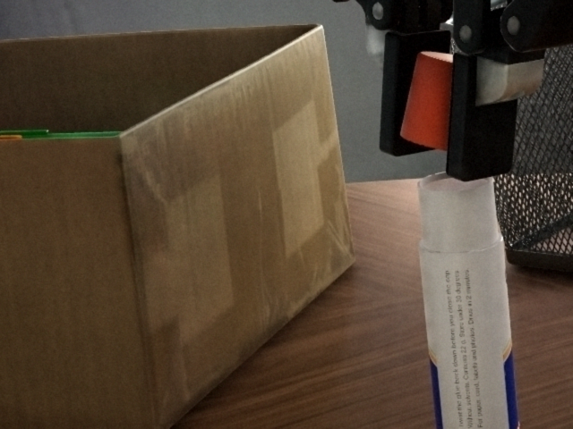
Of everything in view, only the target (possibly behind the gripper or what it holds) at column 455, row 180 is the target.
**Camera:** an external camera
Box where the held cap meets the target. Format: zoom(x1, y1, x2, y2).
zoom(360, 80, 510, 230)
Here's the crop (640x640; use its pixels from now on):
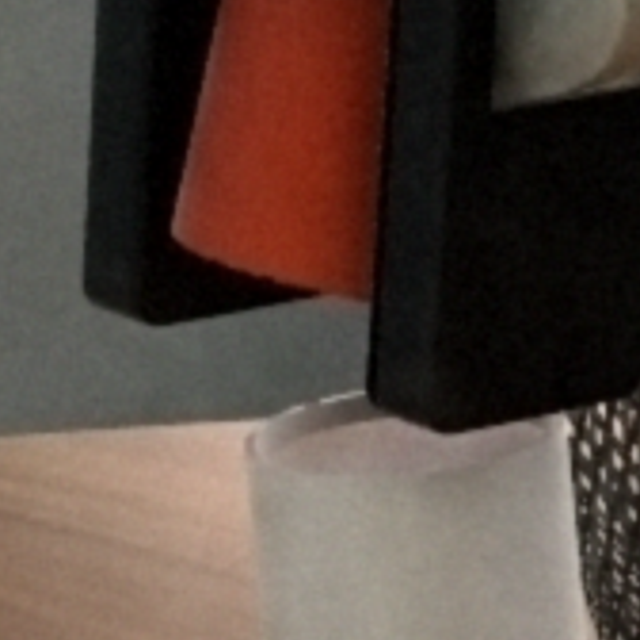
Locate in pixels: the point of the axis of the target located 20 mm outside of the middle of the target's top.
(379, 156)
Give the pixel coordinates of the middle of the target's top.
(405, 429)
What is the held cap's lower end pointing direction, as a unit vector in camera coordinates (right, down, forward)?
[-0.19, 0.96, 0.20]
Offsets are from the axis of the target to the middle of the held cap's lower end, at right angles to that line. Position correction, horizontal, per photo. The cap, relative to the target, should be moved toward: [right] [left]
Right
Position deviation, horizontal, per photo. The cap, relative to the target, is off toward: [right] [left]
Left
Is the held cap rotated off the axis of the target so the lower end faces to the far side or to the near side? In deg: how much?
near side, 6°
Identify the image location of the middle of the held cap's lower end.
(354, 272)
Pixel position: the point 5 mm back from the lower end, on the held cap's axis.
(368, 204)
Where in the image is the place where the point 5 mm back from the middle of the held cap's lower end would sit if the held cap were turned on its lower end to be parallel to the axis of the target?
(347, 204)
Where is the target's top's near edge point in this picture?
(409, 473)
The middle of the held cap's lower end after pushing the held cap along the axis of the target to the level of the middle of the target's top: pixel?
(368, 427)
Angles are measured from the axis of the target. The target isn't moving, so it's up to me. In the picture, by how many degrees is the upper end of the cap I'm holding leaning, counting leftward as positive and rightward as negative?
-17°
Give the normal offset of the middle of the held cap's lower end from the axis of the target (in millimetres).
2.9 mm
